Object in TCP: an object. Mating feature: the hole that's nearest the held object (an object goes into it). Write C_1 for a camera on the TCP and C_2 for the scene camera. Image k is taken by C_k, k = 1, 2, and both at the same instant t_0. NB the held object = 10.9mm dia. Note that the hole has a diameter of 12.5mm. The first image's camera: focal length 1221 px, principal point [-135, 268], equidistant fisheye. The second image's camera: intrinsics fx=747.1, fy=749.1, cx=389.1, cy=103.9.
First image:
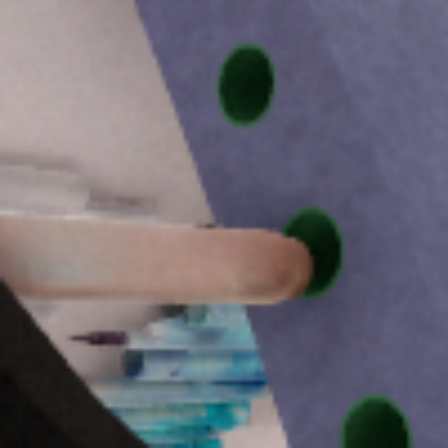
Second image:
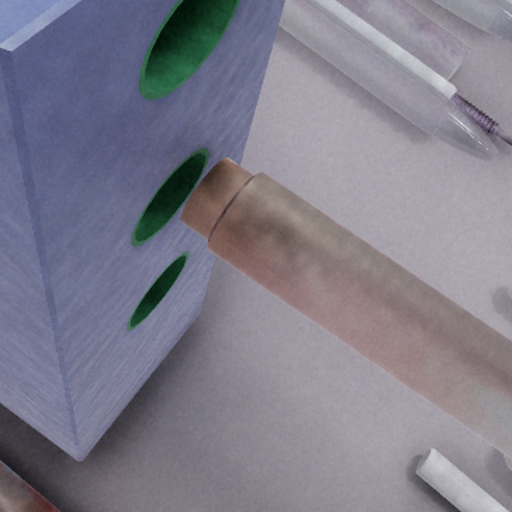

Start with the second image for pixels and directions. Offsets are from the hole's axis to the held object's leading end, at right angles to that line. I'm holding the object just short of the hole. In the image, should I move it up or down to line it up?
down
